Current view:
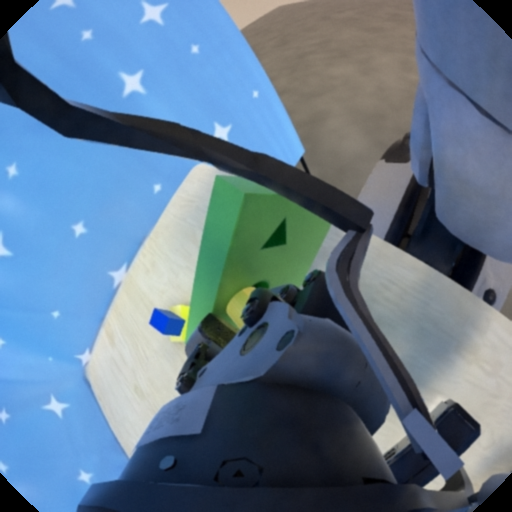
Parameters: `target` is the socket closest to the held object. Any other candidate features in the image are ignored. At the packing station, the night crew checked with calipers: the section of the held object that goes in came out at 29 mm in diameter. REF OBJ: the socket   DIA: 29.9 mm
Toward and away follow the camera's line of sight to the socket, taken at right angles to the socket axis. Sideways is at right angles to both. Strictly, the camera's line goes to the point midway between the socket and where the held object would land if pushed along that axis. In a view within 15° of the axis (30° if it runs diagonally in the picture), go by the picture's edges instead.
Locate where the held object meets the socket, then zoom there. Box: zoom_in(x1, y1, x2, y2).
zoom_in(180, 230, 290, 340)
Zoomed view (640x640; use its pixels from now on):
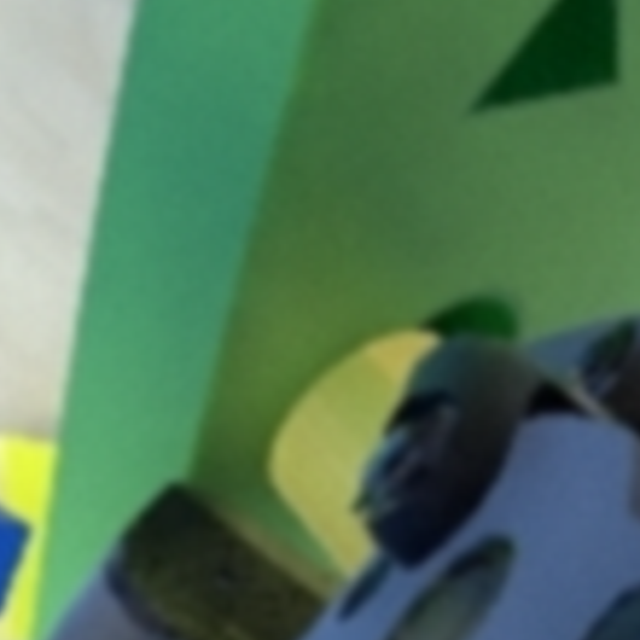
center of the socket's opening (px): x=432, y=385
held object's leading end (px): x=362, y=418
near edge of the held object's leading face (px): x=321, y=377
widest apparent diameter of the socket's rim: 221 px
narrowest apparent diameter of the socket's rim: 98 px
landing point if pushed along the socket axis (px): x=359, y=414
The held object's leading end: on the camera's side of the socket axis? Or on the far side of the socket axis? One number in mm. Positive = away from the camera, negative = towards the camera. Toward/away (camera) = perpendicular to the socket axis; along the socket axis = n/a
-8.4
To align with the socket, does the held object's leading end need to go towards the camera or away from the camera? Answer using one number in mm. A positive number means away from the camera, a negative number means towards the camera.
8.4
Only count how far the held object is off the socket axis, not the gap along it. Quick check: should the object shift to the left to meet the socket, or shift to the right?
It should shift to the right.
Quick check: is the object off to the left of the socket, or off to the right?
It's off to the left.
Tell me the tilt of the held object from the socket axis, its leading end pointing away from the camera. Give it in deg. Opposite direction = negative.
1
